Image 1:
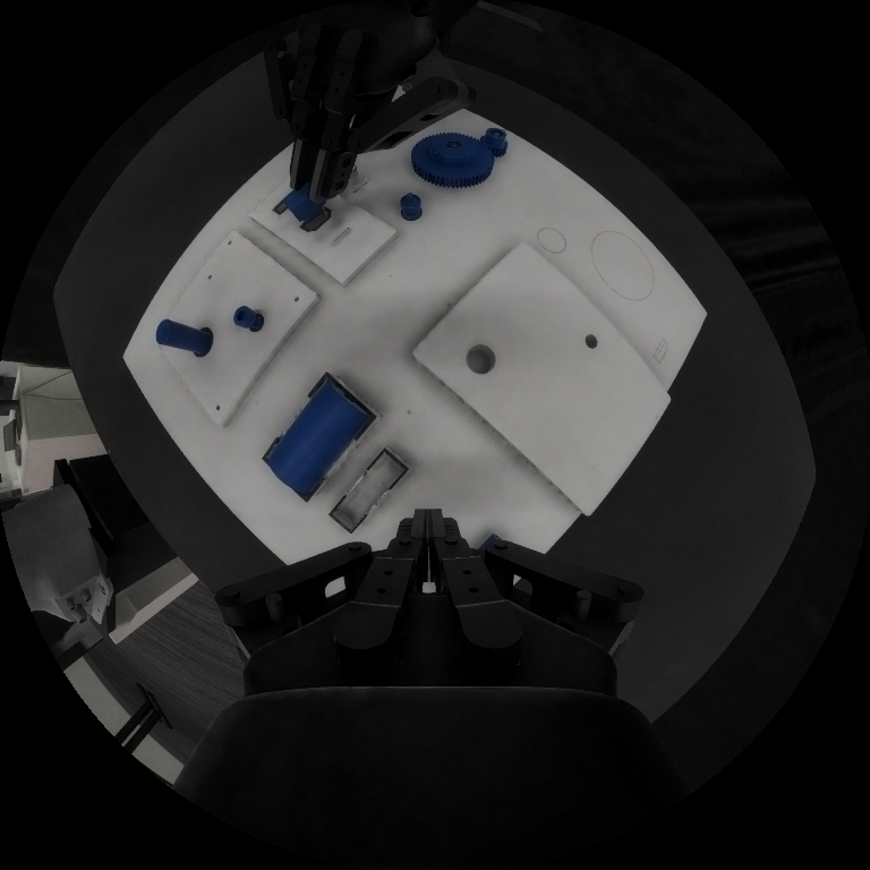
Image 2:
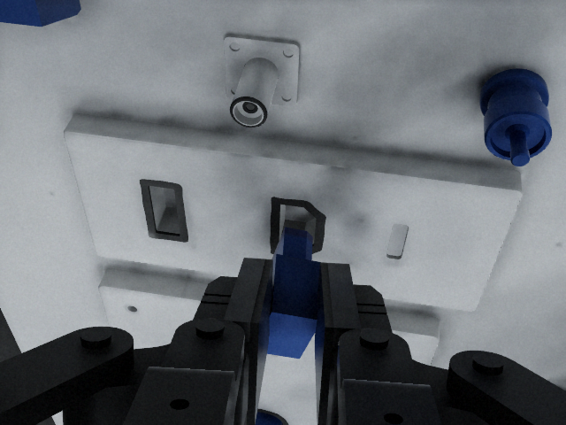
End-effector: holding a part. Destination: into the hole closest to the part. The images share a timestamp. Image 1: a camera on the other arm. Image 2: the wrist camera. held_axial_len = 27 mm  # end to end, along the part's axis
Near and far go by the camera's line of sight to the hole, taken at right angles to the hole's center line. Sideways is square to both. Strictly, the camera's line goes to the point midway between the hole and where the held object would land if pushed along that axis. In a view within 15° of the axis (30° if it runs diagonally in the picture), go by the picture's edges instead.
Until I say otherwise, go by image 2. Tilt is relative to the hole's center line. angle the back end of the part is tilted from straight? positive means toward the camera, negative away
-5°
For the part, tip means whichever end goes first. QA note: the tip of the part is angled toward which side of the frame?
Left
